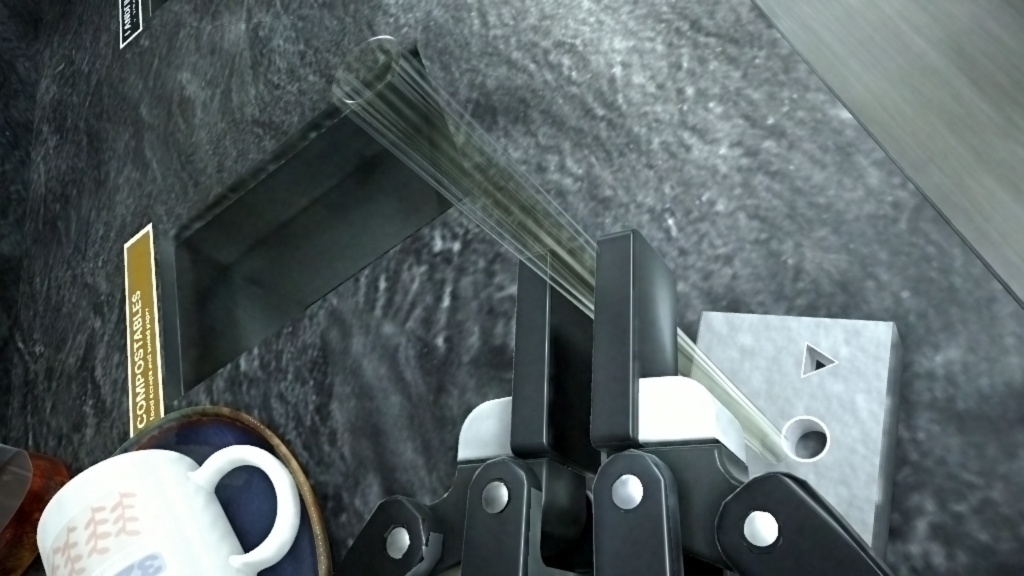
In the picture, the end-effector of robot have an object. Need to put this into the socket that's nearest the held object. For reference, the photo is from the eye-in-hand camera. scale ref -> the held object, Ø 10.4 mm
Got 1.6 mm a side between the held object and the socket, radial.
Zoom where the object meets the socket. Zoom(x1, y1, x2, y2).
zoom(710, 360, 870, 520)
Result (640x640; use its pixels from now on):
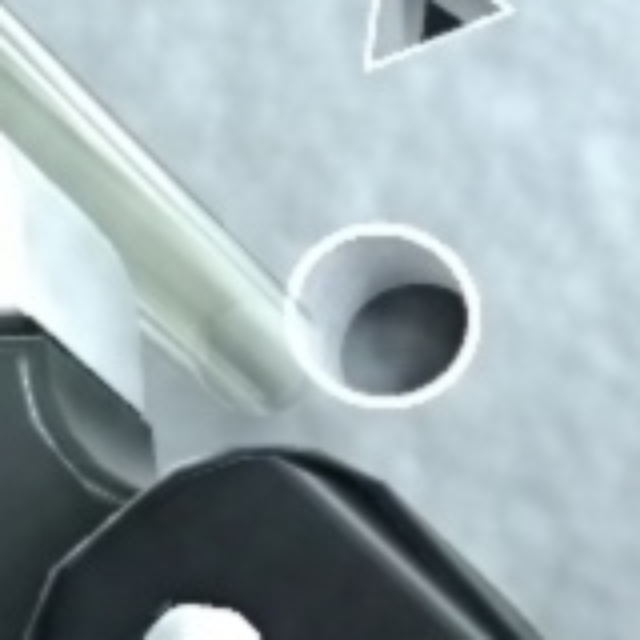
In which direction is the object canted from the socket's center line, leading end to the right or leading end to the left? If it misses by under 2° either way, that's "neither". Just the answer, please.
neither
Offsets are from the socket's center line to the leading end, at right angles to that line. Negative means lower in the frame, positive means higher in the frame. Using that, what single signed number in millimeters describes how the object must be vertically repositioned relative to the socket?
+4 mm
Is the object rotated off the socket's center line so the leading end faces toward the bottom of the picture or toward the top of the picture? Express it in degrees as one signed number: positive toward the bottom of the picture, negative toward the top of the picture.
0
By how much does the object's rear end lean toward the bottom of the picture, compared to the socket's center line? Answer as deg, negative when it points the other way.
0
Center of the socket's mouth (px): [380, 314]
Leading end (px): [256, 351]
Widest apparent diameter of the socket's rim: 173 px
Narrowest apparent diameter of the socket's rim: 162 px
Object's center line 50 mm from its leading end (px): [85, 193]
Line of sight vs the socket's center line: 16°
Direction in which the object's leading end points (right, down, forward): [0.50, 0.38, 0.78]
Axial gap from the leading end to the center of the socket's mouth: 10 mm
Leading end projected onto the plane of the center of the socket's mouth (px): [283, 375]
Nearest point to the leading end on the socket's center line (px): [356, 287]
